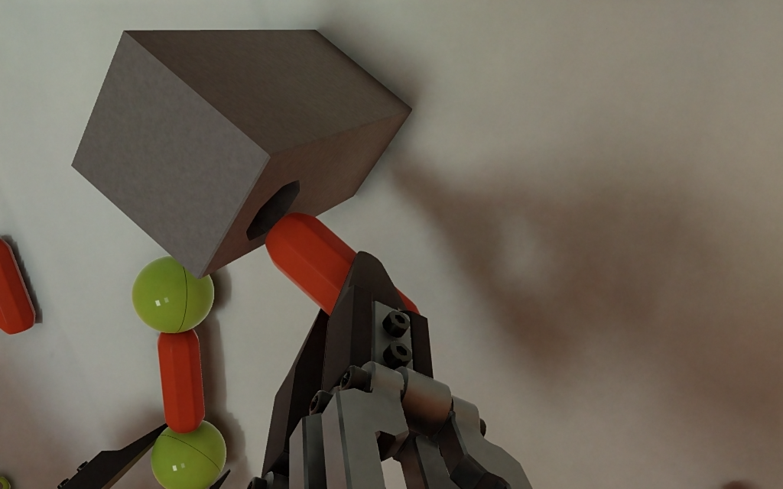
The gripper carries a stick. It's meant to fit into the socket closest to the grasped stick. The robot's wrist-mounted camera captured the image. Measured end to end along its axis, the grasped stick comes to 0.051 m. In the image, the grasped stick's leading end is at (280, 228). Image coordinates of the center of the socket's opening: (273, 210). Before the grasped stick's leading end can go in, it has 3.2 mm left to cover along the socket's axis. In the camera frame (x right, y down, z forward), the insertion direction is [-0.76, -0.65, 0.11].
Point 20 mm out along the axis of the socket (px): (326, 256)
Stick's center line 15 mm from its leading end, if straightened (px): (318, 261)
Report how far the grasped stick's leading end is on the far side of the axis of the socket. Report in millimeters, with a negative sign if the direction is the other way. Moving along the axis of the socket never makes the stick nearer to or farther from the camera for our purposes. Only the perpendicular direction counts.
6
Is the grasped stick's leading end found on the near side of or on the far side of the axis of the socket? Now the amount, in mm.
6 mm to the far side
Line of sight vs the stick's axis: 72 degrees
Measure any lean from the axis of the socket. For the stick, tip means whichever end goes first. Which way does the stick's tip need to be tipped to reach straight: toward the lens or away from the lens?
Toward the lens, by 4°.
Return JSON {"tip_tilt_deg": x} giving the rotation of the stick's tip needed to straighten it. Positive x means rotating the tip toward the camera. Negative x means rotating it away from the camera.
{"tip_tilt_deg": 4}
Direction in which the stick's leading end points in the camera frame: [-0.75, -0.64, 0.17]
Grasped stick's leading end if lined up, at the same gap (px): (282, 217)
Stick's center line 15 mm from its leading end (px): (317, 261)
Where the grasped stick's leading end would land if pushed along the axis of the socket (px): (272, 221)
